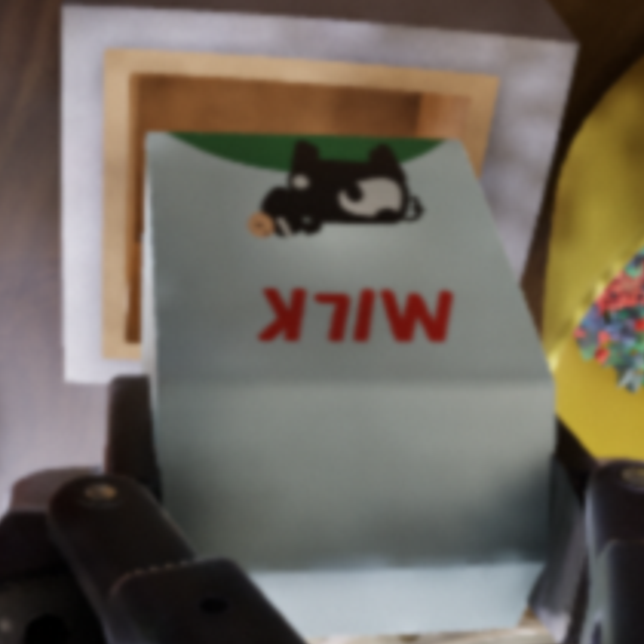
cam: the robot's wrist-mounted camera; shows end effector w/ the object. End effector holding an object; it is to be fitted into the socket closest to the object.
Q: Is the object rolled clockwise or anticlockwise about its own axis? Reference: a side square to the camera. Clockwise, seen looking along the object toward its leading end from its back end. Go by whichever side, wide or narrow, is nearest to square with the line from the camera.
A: Clockwise
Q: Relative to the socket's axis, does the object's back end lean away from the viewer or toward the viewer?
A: Away
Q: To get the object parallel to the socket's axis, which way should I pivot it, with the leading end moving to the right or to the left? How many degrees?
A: 2.3 degrees right
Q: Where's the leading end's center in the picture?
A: (291, 252)
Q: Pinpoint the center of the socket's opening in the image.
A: (287, 226)
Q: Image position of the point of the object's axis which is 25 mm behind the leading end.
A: (309, 357)
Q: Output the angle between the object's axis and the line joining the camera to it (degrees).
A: 41.8
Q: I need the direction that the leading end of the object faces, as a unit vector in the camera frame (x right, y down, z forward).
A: [-0.02, -0.69, 0.72]
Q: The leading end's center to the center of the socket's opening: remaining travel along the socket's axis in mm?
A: 6.7 mm
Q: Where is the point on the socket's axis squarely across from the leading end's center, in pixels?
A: (290, 247)
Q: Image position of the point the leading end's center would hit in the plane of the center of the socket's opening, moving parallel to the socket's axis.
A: (289, 231)
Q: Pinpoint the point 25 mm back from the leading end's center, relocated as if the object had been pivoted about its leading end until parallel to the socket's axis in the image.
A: (301, 342)
